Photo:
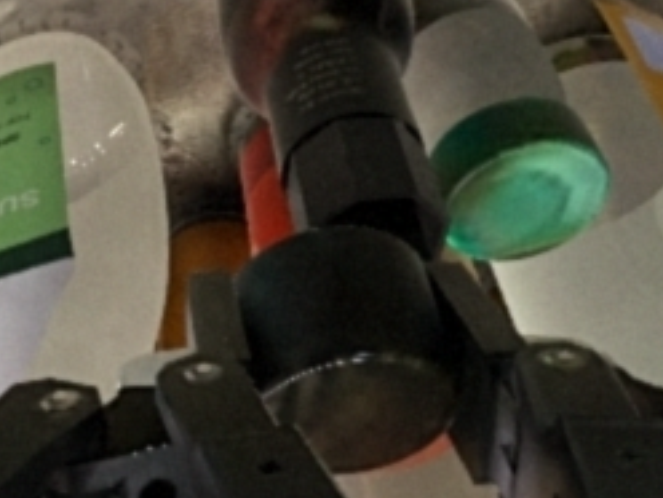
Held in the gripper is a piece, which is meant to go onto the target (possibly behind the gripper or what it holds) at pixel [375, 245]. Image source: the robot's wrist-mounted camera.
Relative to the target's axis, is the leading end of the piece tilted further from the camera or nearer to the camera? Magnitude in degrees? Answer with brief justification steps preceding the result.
Leading end at (324,296)
20 mm back along its center line: (345,392)
If it were straight, that would be at (345,391)
The difference has a component of 0.4 px further from the camera
At about 3.69 px/mm, that's 0.4 / 3.69 = 0.1 mm
Its rear end leans asin(0.1 / 20) = 0° that way
=> 0°

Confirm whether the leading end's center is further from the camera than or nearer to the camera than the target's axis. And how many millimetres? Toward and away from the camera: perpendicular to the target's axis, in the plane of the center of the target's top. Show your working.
Leading end at (324,296), target at (375,245)
Gap along the axis ≈ 20.1 mm
Pushed straight on, it lands at (305,214)
Its miss has a component of 46.7 px nearer to the camera
Scale that way ≈ 3.68 px/mm
Offset = 46.7 / 3.68 = 12.7 mm
=> 12.7 mm nearer

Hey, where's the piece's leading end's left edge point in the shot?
(226,319)

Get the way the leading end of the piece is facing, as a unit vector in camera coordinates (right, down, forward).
[-0.04, -0.74, 0.68]

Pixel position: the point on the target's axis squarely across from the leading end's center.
(398,326)
